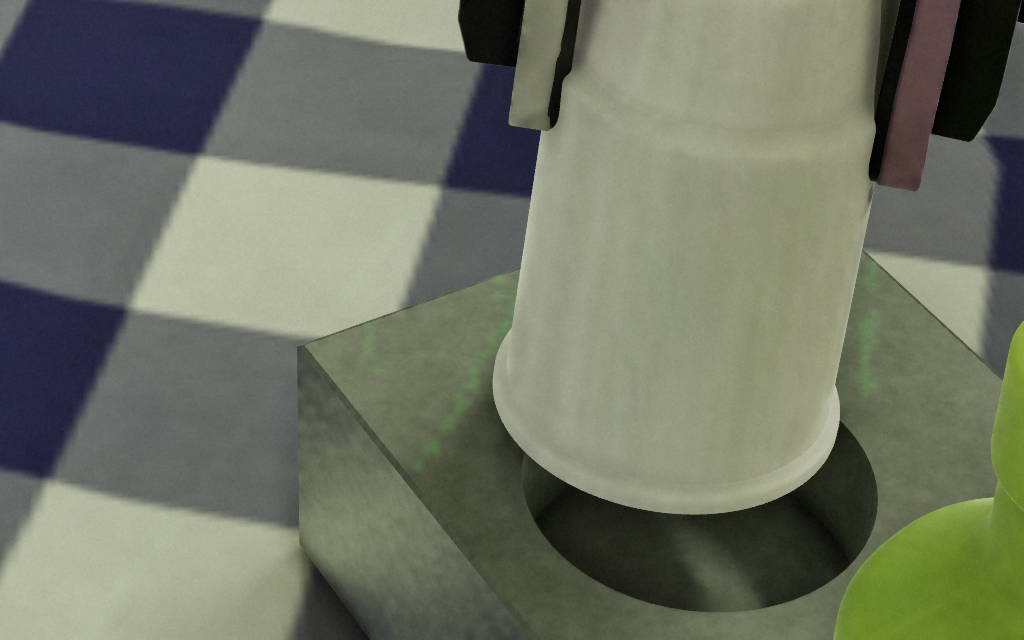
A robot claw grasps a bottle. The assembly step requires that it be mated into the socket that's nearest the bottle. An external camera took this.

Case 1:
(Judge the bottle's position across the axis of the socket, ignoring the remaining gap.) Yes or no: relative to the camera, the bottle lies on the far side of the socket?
Yes

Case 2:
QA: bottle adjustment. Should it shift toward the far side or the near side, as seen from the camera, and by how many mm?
Near side, 8 mm

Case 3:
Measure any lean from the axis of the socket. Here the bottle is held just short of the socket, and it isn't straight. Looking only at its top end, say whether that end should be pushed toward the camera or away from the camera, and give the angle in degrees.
Toward the camera, 4.0°

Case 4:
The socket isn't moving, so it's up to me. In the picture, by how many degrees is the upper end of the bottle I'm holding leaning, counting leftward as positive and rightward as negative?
-2.5°

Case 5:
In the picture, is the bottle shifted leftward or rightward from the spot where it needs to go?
It's shifted leftward.
